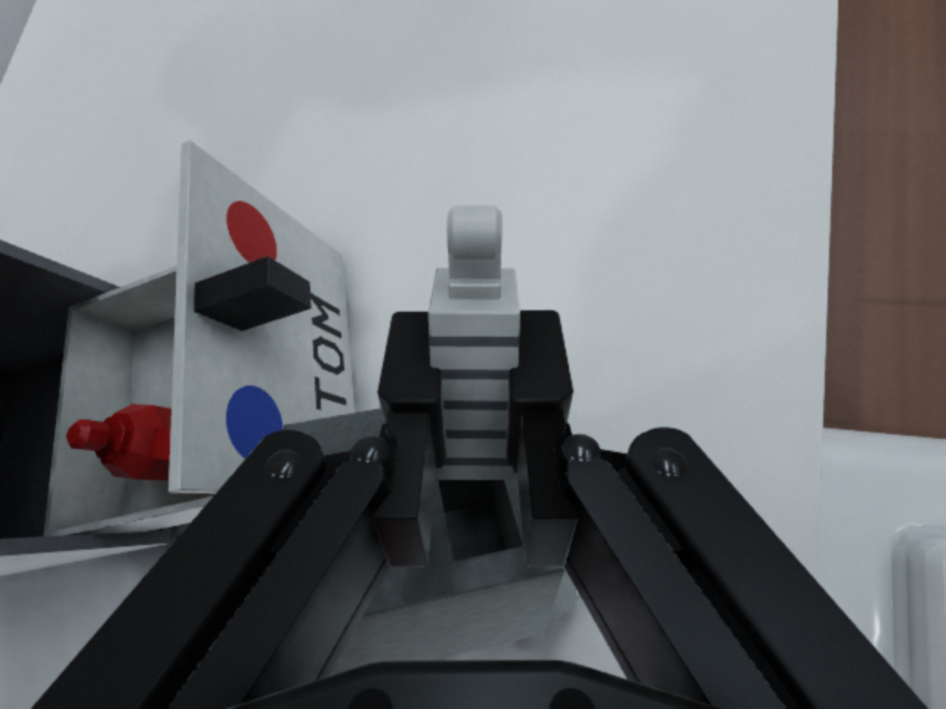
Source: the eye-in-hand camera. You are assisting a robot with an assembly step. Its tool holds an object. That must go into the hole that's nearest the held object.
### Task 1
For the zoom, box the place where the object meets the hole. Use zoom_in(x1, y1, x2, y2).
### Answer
zoom_in(180, 50, 770, 640)
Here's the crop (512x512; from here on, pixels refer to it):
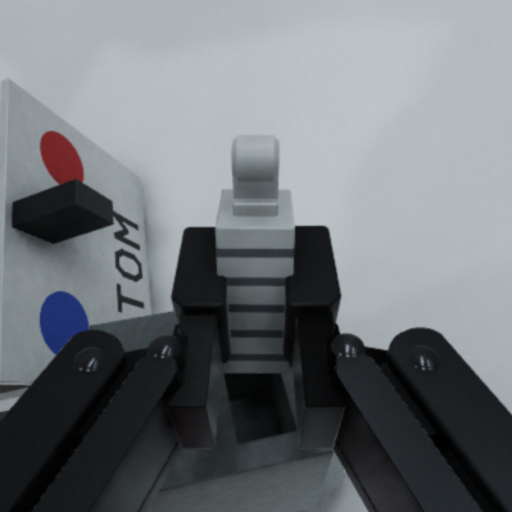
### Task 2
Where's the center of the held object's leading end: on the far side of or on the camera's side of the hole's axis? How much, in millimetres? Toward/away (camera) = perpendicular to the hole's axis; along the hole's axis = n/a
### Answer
Camera's side, 2.7 mm
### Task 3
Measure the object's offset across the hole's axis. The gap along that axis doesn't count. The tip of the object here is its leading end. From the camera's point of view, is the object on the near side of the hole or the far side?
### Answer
The near side.
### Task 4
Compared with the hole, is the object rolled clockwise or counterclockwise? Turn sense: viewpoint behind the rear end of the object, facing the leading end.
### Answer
Clockwise
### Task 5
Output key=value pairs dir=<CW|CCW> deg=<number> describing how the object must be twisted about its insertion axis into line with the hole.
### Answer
dir=CCW deg=13
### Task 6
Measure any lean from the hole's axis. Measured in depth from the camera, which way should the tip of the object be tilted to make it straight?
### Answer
Away from the camera
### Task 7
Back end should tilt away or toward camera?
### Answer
toward
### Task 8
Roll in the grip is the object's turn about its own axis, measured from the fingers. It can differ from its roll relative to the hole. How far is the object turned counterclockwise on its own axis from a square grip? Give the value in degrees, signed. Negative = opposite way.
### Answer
-1
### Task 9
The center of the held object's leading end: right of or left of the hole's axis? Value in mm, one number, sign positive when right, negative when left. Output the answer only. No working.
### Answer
-0.2
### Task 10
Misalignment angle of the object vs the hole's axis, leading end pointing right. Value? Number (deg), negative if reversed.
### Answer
0
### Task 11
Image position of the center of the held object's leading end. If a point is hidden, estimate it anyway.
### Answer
(255, 336)
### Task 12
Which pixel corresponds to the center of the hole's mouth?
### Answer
(257, 393)
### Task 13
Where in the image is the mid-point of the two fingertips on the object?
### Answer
(256, 256)
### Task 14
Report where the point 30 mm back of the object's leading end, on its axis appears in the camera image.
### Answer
(255, 194)
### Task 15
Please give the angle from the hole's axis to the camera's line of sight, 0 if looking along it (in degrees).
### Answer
27°
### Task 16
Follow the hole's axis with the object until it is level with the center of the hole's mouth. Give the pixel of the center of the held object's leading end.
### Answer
(256, 404)
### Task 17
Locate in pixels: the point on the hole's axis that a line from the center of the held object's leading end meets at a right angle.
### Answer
(257, 324)
